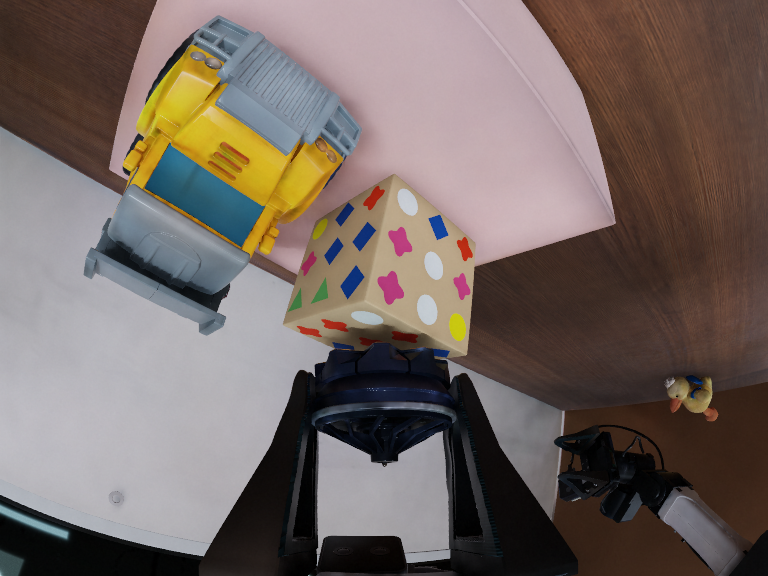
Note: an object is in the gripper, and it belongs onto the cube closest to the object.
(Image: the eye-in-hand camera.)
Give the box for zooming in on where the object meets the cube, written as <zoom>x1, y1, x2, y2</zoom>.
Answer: <zoom>210, 130, 600, 520</zoom>
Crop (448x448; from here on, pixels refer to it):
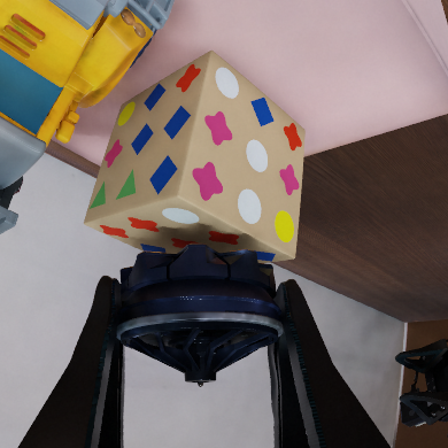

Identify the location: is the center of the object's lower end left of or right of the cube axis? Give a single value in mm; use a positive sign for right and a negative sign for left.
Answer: 5

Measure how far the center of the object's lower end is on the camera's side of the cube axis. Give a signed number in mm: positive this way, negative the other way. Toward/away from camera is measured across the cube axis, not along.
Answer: 8

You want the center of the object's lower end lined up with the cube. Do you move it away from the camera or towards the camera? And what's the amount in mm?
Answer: away, 8 mm

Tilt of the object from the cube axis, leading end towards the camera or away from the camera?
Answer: away

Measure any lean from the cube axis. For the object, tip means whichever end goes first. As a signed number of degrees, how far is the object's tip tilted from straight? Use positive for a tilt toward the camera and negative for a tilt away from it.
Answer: -6.1°

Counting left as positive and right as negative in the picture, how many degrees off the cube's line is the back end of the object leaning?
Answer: -11.1°

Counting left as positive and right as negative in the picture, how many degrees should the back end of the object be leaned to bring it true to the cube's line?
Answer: 11.1°

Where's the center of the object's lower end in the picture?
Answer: [196, 269]

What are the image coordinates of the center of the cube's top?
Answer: [185, 244]

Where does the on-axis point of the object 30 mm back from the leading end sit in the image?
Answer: [198, 360]

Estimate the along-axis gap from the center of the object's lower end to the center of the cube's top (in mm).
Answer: 10 mm

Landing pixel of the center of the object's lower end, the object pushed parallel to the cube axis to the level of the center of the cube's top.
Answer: [202, 241]
